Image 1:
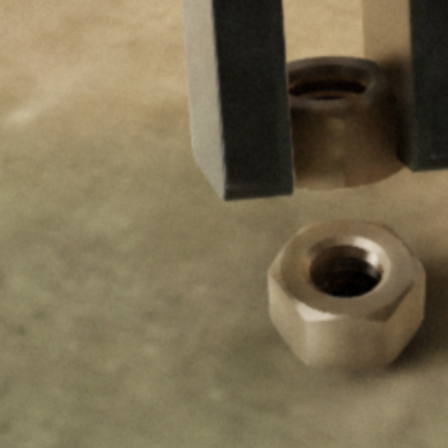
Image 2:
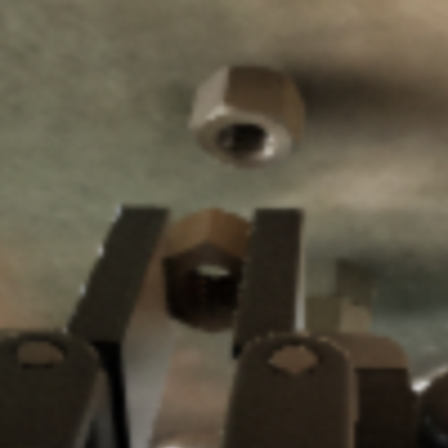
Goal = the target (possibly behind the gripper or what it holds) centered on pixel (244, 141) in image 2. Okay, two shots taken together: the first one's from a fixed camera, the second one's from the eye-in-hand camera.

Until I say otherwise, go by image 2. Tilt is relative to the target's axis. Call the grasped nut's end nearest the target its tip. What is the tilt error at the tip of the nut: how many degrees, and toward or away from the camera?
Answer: 21° away from the camera
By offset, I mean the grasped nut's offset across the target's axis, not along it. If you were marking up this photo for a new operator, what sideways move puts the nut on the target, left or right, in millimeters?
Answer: Right, 1.6 mm
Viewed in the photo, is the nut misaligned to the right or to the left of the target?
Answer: Left
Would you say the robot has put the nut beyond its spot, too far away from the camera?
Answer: Yes
